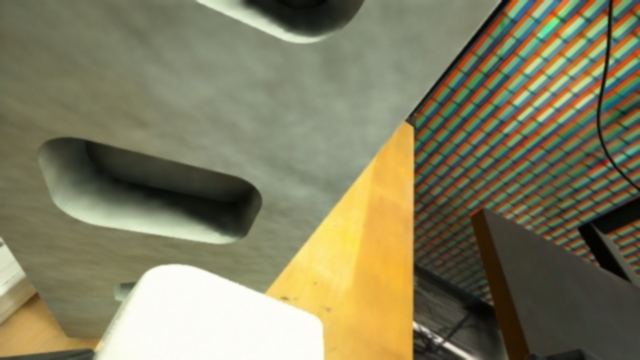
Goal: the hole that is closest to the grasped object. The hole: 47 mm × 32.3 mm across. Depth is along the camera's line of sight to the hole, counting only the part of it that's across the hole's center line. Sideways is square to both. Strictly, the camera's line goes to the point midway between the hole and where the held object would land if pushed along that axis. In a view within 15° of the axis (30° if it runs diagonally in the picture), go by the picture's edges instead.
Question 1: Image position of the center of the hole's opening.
(162, 202)

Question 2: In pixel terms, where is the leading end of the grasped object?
(228, 320)

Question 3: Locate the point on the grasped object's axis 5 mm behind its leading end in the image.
(223, 343)

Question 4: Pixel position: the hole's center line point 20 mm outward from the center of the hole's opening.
(130, 280)

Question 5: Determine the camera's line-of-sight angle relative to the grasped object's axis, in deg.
63

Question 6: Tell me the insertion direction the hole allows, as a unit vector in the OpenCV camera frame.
[-0.06, -0.74, 0.67]

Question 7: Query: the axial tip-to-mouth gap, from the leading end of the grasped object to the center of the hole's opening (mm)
25.1

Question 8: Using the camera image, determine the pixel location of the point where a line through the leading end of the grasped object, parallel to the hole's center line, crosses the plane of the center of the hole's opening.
(242, 226)

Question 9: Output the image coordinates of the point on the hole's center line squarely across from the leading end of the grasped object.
(120, 307)

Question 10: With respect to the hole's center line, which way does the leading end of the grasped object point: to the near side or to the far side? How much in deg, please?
10° to the far side

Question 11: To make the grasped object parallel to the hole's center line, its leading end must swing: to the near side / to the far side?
Near side

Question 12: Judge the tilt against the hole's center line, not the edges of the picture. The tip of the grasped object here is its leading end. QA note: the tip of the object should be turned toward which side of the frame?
Left

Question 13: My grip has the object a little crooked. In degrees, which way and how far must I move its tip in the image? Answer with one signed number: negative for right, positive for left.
7°

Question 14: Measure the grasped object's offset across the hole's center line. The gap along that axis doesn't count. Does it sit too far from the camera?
Yes.

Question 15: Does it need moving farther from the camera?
No.

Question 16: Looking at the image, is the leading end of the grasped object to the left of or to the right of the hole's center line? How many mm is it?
21.0 mm right

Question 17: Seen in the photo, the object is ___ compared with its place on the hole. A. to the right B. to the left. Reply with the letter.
A

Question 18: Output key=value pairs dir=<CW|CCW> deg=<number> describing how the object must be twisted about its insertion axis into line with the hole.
dir=CCW deg=16

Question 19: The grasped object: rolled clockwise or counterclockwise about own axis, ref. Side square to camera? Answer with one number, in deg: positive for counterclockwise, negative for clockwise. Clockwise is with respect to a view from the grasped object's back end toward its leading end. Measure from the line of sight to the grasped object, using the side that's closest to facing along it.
-23
